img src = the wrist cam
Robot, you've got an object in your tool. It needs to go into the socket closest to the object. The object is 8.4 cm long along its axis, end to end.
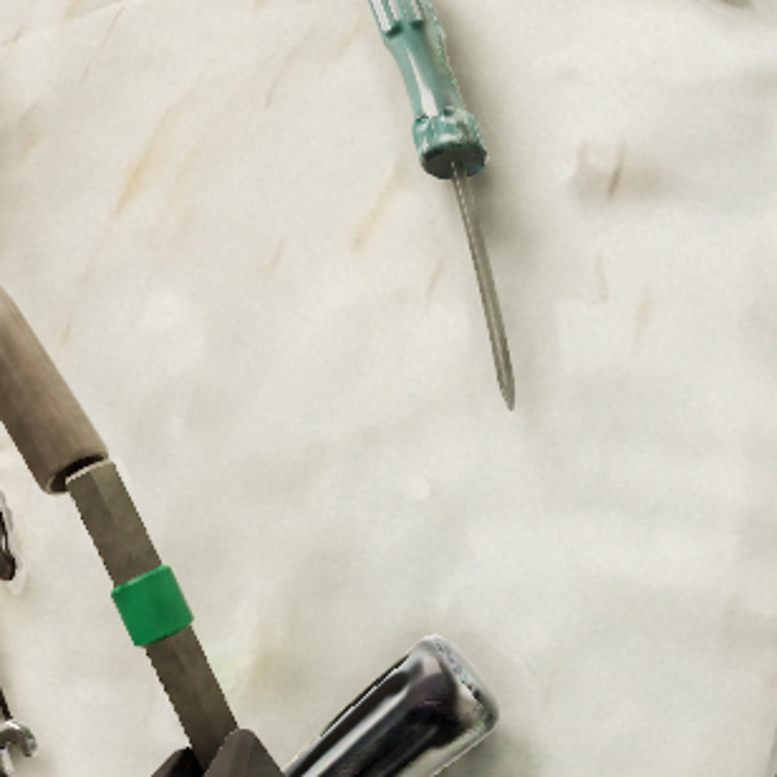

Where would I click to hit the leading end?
(87, 470)
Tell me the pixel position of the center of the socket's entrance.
(77, 474)
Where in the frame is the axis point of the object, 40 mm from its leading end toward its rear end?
(197, 700)
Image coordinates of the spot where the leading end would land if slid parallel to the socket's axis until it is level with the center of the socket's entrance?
(83, 464)
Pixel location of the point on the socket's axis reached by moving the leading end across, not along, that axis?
(81, 480)
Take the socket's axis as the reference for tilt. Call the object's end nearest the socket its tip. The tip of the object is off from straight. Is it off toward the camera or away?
toward
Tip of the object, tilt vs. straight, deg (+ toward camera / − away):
14.0°
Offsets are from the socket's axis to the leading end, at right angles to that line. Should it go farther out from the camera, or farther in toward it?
Farther out from the camera, 2 mm.
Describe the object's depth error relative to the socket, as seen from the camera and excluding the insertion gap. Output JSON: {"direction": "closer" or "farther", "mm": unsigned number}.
{"direction": "closer", "mm": 2}
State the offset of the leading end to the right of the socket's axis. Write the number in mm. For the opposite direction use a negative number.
2
